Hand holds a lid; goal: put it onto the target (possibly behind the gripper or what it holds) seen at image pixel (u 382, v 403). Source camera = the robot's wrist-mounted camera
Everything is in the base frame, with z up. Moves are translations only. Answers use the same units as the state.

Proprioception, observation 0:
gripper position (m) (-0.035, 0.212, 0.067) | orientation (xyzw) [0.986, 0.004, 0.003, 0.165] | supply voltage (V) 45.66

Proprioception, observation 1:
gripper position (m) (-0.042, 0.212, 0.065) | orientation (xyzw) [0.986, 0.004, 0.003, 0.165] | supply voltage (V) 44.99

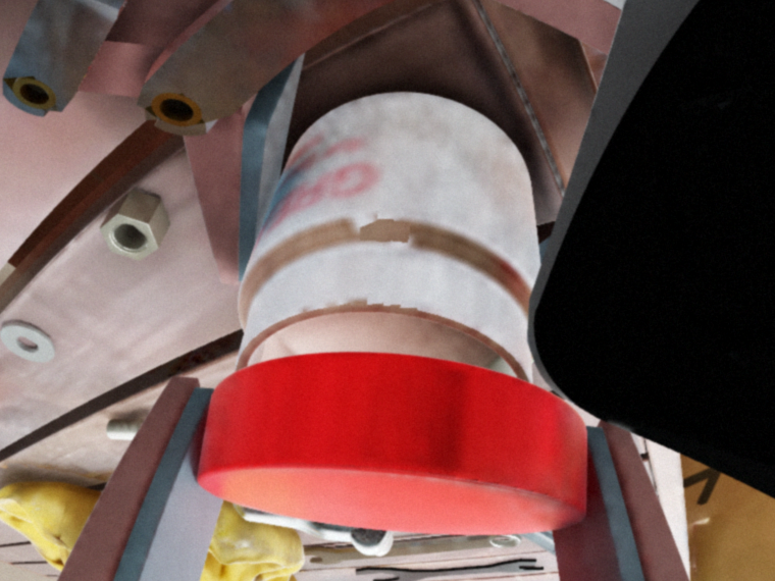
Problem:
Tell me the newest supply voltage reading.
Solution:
44.99 V
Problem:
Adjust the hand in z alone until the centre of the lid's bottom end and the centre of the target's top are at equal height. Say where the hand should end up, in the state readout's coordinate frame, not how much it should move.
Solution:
(-0.042, 0.212, 0.056)
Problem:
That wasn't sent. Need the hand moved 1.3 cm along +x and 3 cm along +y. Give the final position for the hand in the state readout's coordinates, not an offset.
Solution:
(-0.029, 0.242, 0.065)
